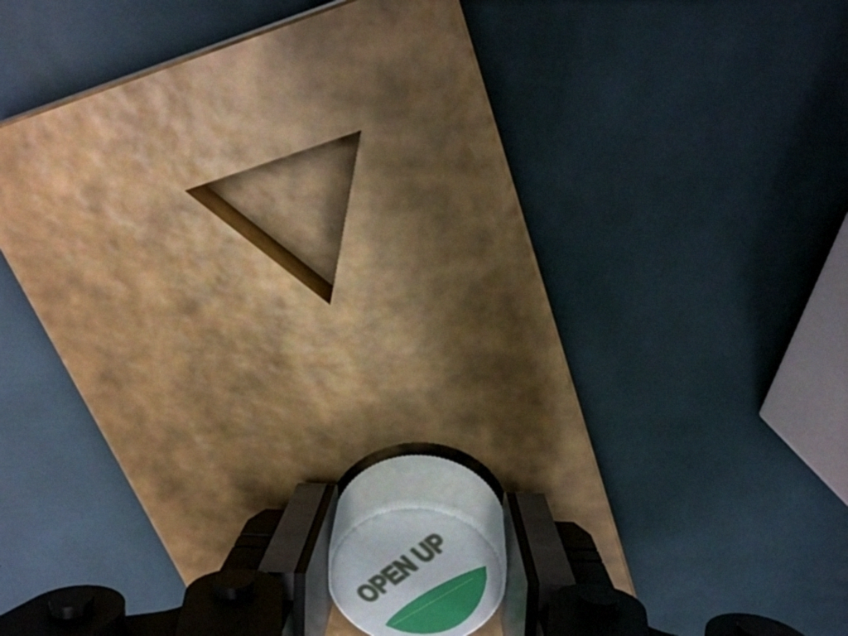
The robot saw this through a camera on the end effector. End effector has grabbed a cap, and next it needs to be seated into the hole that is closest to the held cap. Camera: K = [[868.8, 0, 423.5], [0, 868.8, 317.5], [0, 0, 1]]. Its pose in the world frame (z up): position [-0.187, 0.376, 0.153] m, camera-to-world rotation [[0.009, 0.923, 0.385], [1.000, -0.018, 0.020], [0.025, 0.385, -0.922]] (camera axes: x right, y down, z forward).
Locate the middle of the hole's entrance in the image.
(417,521)

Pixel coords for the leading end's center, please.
(419,527)

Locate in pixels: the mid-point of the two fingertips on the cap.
(417,555)

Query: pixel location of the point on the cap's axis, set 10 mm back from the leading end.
(416,564)

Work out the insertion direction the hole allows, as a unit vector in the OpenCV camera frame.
[-0.03, -0.39, 0.92]

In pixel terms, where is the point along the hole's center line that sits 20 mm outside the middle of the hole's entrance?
(420,596)

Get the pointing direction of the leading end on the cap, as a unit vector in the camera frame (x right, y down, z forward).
[0.04, -0.40, 0.92]

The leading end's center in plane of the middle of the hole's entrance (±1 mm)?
yes

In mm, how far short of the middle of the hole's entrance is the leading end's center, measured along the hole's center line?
1.0 mm

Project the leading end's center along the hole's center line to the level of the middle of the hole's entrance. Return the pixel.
(419,524)

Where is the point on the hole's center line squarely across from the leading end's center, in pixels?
(417,524)

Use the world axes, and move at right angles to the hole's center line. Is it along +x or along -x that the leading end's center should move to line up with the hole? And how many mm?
-x, 0.6 mm

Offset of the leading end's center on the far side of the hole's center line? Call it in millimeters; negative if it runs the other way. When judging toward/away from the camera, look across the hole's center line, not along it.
0.6

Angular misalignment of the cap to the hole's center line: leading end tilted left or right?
right

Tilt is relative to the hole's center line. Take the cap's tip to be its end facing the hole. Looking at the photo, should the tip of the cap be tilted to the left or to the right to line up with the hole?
To the left.

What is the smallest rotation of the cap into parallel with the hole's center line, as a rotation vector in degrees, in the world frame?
[-4, -1, 0]

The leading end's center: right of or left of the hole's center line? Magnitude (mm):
right, 0.2 mm

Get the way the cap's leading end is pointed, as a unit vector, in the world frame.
[-0.02, 0.06, -1.00]

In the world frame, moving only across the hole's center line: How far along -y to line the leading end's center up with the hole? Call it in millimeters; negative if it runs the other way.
0.3
